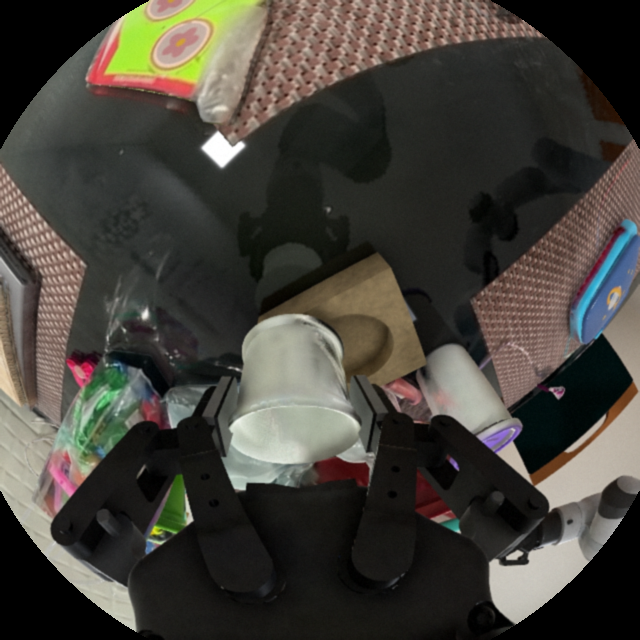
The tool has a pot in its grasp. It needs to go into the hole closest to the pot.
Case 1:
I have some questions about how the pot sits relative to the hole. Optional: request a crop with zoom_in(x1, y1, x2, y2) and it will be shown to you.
zoom_in(110, 150, 470, 510)
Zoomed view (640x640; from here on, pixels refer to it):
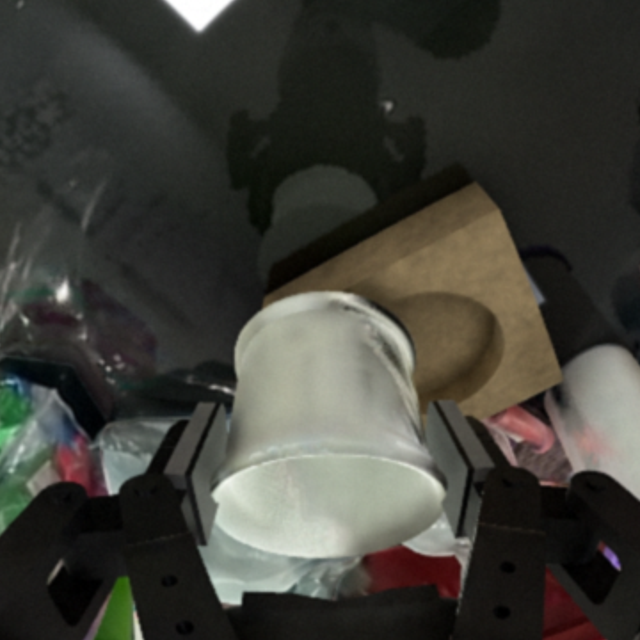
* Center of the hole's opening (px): [424, 361]
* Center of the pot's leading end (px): [325, 361]
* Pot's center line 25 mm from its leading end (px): [326, 416]
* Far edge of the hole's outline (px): [427, 414]
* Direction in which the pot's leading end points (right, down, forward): [-0.08, -0.60, 0.80]
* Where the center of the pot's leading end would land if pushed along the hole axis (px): [325, 348]
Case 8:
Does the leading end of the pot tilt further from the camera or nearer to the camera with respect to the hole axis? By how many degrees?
2° nearer
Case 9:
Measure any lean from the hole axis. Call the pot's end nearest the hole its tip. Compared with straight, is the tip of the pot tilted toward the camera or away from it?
The tip is tilted 2° toward the camera.
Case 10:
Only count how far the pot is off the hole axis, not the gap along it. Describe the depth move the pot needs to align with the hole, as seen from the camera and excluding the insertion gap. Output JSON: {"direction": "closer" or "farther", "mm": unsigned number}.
{"direction": "farther", "mm": 14.1}
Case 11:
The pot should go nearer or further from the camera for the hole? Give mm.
Further, 14.1 mm.
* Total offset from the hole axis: 39.3 mm
